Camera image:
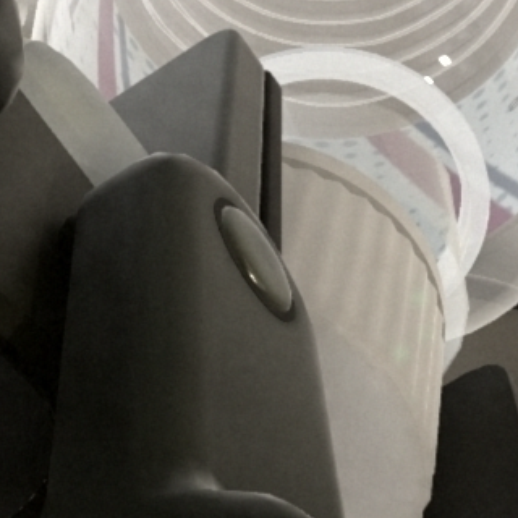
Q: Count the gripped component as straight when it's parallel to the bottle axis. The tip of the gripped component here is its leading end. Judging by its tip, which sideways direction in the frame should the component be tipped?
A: Left

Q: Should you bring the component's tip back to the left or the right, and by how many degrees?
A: The left, 5.7°

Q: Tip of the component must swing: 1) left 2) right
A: 1

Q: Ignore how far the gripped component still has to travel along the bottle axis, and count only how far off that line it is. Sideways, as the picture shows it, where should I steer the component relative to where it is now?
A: Further right

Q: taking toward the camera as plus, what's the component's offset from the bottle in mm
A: +2 mm

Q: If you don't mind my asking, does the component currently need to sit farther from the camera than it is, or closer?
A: farther

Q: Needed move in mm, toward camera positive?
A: -2 mm
